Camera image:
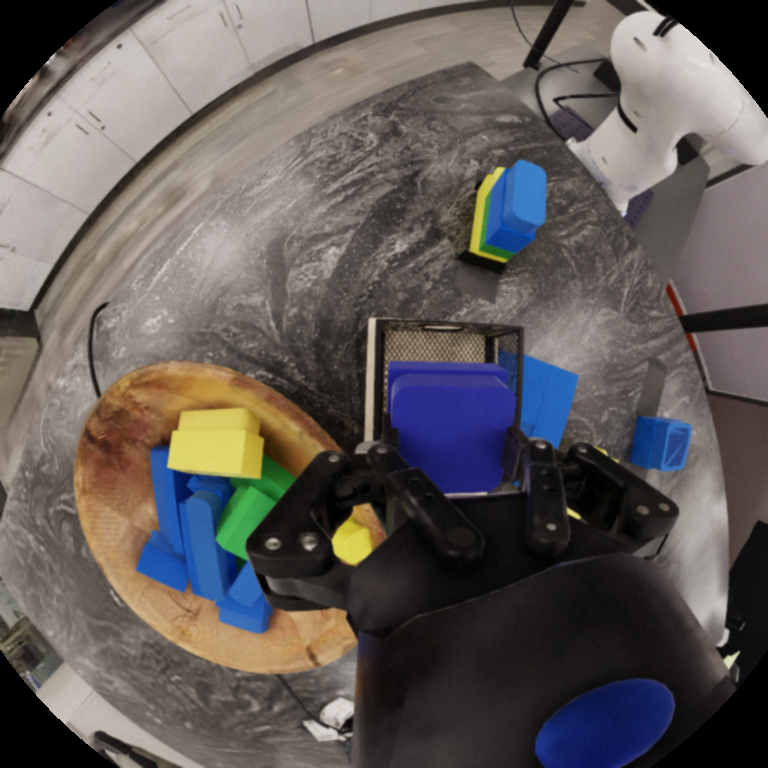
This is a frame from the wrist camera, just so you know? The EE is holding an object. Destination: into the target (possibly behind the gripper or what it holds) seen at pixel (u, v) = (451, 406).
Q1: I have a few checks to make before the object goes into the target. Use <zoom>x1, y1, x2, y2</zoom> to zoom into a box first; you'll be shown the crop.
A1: <zoom>300, 230, 640, 570</zoom>
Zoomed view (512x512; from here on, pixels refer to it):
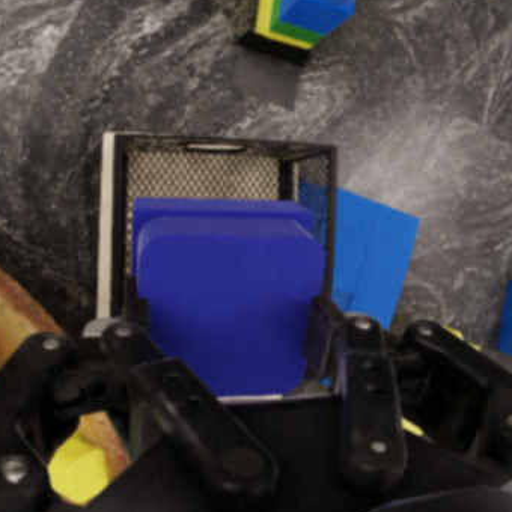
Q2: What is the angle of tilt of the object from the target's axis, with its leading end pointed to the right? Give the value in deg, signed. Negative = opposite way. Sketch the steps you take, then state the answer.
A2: Leading end at (211, 277)
30 mm back along its center line: (225, 311)
If it were straight, that would be at (229, 289)
The difference has a component of 3.3 px to the left
At about 2.87 px/mm, that's 3.3 / 2.87 = 1.1 mm
Its tail end leans asin(1.1 / 30) = 2° that way, so its leading end points to the right
Answer: 2
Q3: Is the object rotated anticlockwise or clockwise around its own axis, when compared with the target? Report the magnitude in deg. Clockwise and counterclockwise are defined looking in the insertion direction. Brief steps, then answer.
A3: Across its leading end, its midline runs from (131, 276) to (288, 277)
Matched to the target, that would run from (131, 275) to (287, 278)
So it's rolled about 1° anticlockwise
Answer: Anticlockwise, 1°
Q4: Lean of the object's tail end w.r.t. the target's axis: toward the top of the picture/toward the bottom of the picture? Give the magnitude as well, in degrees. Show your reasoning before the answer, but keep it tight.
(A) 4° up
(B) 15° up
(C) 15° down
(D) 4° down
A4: Leading end at (211, 277)
30 mm back along its center line: (225, 311)
If it were straight, that would be at (229, 289)
The difference has a component of 22.5 px toward the bottom of the picture
At about 2.91 px/mm, that's 22.5 / 2.91 = 7.7 mm
Its tail end leans asin(7.7 / 30) = 15° that way, so its leading end points toward the top of the picture
Answer: C
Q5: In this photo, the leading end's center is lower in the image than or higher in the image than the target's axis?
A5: Lower
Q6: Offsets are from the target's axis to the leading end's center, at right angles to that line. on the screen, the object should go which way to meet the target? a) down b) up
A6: b
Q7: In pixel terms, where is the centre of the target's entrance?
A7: (228, 265)
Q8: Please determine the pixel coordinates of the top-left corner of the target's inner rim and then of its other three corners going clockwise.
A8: (121, 136), (330, 148), (317, 377), (116, 383)
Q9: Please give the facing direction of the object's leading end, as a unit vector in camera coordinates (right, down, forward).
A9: [0.01, -0.31, 0.95]
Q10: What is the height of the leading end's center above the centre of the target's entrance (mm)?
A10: 13.8 mm
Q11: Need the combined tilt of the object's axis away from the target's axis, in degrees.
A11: 15°
